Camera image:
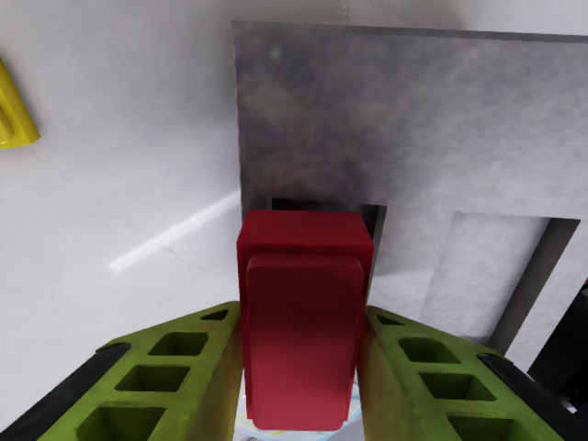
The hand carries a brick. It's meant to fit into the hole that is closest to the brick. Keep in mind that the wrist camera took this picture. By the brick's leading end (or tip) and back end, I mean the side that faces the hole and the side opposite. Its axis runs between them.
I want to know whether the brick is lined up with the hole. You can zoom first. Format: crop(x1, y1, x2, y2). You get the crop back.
crop(170, 90, 480, 400)
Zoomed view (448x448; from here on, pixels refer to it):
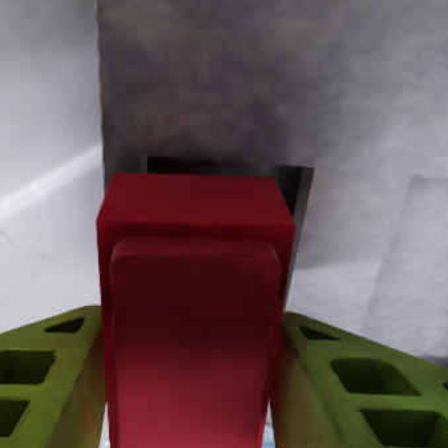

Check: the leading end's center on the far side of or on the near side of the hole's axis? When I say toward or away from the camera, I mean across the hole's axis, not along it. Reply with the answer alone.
near side

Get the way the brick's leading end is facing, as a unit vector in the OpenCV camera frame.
[0.00, -0.43, 0.90]

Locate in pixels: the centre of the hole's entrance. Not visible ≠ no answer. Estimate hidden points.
(214, 286)

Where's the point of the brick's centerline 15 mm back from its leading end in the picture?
(188, 354)

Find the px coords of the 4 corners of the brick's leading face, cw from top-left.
(111, 172), (274, 176), (246, 405), (121, 402)

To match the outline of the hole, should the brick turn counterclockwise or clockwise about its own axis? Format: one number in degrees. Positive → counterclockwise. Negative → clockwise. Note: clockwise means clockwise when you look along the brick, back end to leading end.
-1

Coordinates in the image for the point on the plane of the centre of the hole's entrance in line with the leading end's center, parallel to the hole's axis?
(190, 277)

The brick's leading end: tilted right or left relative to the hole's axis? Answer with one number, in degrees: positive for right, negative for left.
-4

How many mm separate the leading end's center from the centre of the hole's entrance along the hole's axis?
9.1 mm

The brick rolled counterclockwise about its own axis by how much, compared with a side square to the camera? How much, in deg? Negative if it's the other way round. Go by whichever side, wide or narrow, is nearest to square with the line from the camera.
-3

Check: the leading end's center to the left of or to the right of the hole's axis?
left

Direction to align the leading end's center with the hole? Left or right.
right

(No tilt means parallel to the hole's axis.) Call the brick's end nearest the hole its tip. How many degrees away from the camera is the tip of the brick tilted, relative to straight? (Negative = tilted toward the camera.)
4°

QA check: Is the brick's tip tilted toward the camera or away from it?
The tip is tilted 4° away from the camera.

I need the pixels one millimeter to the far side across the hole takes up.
3.1

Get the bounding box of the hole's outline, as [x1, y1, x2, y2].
[140, 154, 315, 385]

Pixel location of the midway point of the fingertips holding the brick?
(188, 321)

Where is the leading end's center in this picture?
(187, 304)
